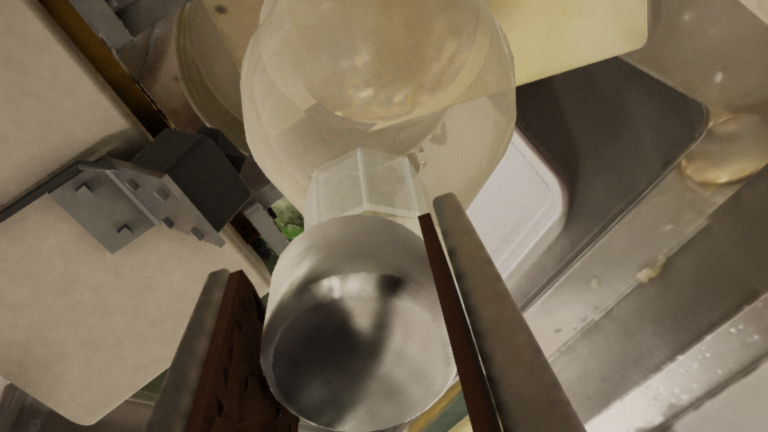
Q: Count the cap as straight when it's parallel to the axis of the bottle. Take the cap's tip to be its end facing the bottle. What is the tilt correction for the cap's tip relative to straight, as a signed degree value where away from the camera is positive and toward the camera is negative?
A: -15°

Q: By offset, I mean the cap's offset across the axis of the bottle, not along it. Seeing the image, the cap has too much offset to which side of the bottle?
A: The left

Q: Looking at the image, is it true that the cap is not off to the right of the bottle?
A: Yes

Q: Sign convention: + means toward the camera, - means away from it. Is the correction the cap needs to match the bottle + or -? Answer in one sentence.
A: The correction is +.

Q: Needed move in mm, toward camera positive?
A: 2.5 mm

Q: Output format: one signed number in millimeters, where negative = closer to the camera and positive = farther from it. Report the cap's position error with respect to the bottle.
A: 2.5
